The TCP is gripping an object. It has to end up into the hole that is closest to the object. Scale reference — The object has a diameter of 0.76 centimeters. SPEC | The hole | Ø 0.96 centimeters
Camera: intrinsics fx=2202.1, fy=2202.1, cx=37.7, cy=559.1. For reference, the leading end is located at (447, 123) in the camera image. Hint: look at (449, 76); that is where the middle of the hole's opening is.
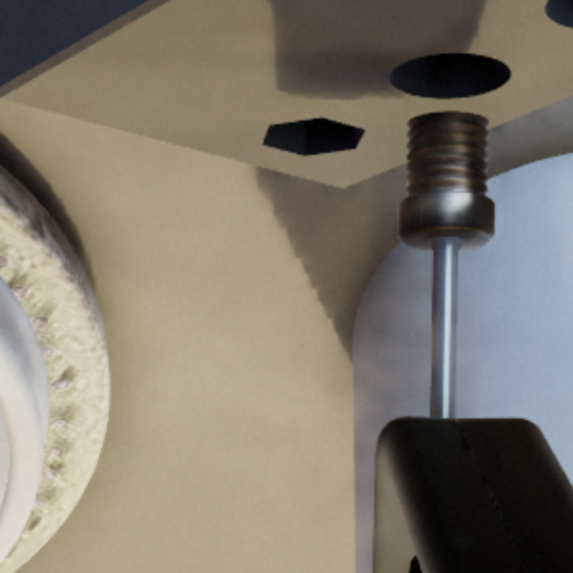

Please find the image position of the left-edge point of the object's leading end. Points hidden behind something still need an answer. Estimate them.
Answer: (406, 124)
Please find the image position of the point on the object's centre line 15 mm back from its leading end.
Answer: (444, 308)
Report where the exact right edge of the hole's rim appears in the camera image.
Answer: (511, 74)
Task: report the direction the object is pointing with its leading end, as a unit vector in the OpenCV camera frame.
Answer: [0.04, -0.99, 0.11]
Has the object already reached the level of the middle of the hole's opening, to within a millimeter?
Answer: No
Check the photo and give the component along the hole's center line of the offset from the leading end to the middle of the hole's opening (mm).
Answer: 4.0
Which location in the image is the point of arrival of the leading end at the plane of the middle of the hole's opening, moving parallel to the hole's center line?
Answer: (448, 76)
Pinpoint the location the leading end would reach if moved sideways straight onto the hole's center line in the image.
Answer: (449, 123)
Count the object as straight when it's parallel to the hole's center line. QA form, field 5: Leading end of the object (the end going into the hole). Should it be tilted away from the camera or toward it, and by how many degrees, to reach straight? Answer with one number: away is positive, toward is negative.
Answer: 3°
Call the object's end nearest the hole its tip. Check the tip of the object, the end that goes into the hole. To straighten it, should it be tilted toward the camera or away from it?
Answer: Away from it
